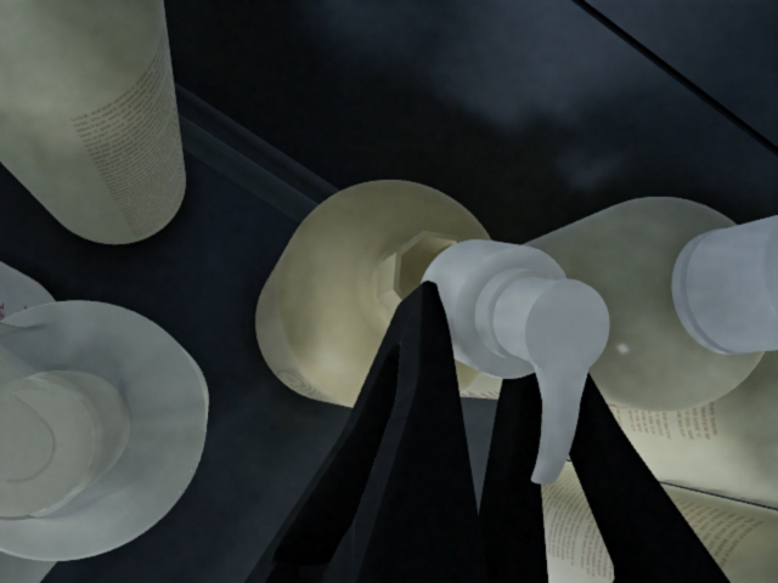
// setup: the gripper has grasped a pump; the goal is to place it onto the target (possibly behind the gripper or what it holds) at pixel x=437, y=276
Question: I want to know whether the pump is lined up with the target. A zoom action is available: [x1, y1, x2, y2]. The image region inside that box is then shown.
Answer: [330, 170, 640, 480]
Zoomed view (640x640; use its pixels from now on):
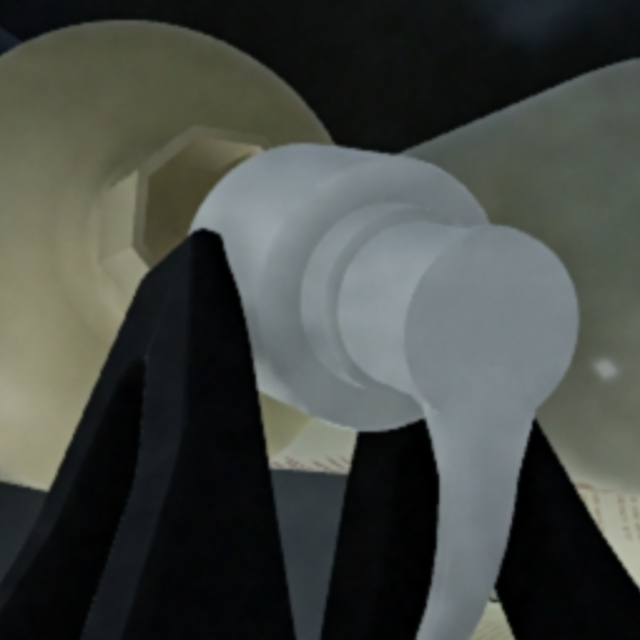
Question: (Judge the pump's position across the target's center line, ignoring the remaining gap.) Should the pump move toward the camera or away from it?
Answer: toward
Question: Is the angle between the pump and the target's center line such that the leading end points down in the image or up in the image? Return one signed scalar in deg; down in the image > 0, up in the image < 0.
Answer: -14.2
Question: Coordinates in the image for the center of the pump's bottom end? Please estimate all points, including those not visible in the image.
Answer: (300, 269)
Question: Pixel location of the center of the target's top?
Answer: (223, 220)
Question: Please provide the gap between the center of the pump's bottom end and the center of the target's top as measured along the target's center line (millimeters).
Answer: 7 mm
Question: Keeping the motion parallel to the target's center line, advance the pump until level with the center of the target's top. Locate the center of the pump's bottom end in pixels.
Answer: (278, 276)
